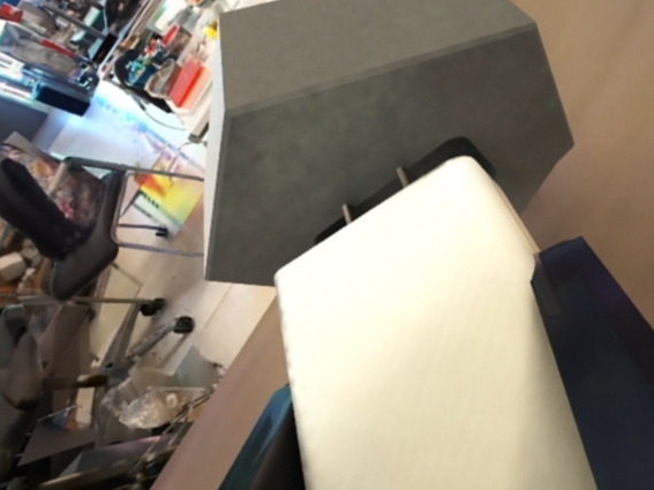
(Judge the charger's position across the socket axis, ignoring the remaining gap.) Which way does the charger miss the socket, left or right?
left

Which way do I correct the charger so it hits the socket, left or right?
right

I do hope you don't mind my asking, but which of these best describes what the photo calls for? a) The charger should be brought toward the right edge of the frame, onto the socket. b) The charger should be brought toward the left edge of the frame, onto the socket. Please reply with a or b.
a

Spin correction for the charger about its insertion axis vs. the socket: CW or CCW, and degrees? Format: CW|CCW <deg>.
CCW 2

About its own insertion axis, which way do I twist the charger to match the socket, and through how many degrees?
Counterclockwise, through 2 degrees.

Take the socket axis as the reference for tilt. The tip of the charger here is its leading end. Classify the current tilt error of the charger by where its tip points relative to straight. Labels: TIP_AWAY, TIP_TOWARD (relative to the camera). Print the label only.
TIP_TOWARD

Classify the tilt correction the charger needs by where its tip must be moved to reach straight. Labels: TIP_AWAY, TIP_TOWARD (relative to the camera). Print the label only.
TIP_AWAY

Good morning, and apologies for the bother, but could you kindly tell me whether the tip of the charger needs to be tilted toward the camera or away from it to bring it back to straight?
Away

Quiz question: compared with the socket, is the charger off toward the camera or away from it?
Toward it

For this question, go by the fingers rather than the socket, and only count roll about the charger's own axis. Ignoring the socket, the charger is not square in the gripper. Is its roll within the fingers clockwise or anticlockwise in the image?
Clockwise
